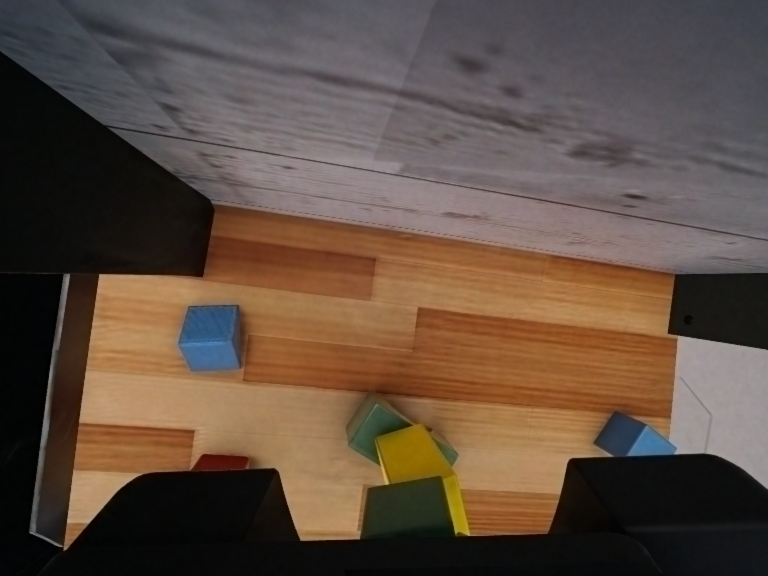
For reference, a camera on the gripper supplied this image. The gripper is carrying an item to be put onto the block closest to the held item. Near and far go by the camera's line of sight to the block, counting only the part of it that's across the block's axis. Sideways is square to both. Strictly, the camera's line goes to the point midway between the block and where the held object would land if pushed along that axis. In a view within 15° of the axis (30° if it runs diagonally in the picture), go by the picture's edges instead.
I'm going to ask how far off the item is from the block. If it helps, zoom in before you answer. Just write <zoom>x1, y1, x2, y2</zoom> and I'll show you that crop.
<zoom>270, 356, 490, 576</zoom>
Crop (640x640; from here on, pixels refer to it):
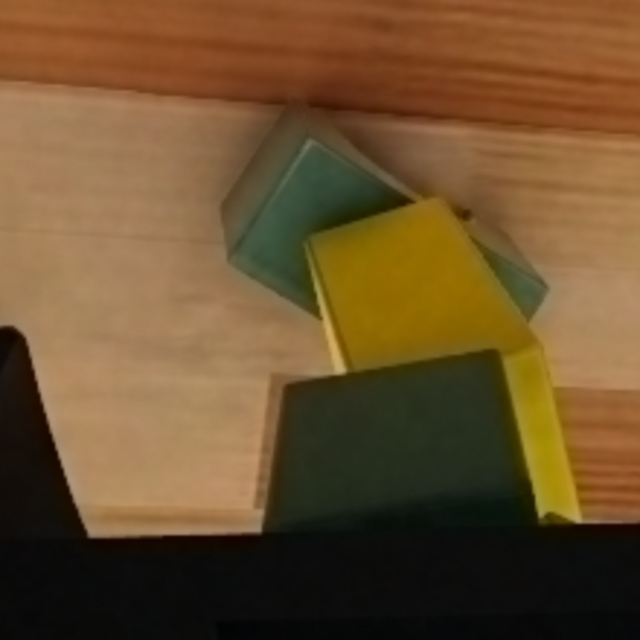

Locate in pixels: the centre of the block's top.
(473,466)

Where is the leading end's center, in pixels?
(409,469)

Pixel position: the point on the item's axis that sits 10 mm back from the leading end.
(413,520)

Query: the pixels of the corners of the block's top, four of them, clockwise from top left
(356,404), (543,343), (586,525), (402,590)

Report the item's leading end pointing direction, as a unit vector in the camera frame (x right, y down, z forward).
[0.03, -0.02, 1.00]

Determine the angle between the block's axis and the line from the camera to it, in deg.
35°

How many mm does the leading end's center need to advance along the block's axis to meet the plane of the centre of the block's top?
14.4 mm

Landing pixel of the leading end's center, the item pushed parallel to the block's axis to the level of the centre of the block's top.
(387,408)

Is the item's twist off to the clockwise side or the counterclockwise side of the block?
clockwise

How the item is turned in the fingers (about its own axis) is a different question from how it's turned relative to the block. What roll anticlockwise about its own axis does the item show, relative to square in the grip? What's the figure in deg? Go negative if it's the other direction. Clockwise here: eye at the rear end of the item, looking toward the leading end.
+8

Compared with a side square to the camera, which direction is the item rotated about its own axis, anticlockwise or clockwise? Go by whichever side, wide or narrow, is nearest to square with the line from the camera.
Anticlockwise

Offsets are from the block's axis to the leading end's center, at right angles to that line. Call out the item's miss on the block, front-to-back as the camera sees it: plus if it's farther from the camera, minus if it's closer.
-13.5 mm

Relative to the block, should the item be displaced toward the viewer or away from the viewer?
Away from the viewer

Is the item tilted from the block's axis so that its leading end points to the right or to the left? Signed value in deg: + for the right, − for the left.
+10
